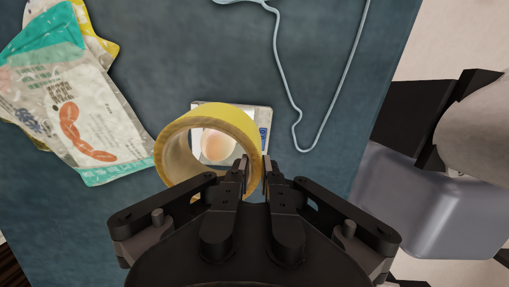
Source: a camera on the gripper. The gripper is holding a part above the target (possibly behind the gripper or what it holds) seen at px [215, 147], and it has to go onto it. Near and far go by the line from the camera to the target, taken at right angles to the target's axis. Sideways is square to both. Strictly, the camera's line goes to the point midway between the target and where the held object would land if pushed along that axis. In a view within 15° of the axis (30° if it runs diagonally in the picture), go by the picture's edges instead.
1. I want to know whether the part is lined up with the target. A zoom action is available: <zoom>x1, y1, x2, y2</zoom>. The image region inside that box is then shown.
<zoom>140, 60, 290, 210</zoom>
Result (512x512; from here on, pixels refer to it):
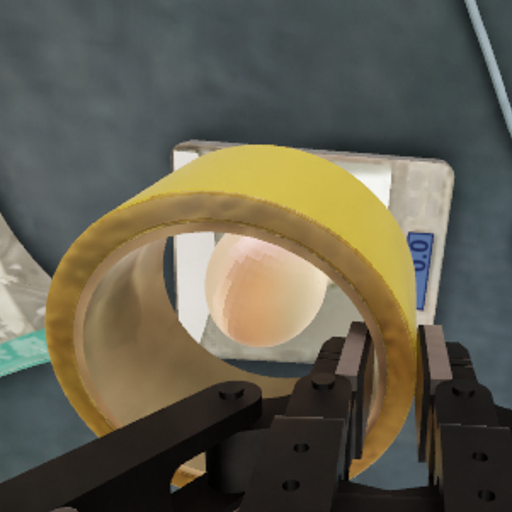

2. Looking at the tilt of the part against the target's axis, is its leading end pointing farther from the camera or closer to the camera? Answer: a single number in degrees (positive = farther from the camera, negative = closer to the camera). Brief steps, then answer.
If it were straight, the part would be seen about 22° from end-on
It's seen about 30° from end-on
Its rear end leans 30 - 22 = 8° farther from the camera, so its leading end points closer to the camera
So: -8

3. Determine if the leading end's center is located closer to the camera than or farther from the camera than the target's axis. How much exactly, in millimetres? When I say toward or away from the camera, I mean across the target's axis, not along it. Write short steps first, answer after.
Leading end at [275, 286], target at [256, 299]
Gap along the axis ≈ 8.2 mm
Pushed straight on, it lands at [278, 279]
Its miss has a component of 28.6 px closer to the camera
Scale that way ≈ 2.44 px/mm
Offset = 28.6 / 2.44 = 11.7 mm
So: 11.7 mm closer

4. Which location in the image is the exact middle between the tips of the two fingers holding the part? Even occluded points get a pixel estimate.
[394, 364]

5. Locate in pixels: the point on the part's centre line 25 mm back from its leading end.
[257, 321]

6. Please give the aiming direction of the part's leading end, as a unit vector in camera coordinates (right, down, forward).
[0.04, -0.44, 0.90]

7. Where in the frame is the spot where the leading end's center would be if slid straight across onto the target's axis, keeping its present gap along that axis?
[251, 307]
